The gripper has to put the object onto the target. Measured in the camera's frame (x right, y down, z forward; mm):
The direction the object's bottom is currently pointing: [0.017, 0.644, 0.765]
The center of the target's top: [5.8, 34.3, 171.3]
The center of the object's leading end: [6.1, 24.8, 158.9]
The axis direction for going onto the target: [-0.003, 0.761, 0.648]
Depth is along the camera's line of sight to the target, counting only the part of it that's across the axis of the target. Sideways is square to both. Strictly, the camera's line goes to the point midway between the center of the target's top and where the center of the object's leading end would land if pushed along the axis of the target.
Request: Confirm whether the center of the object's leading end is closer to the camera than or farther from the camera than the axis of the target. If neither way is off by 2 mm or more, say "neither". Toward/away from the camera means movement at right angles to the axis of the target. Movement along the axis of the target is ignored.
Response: closer
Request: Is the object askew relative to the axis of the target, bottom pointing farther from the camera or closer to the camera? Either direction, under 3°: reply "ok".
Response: farther
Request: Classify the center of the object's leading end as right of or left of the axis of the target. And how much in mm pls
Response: 0 mm
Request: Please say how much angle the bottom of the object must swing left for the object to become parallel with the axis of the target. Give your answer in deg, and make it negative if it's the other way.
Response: 1
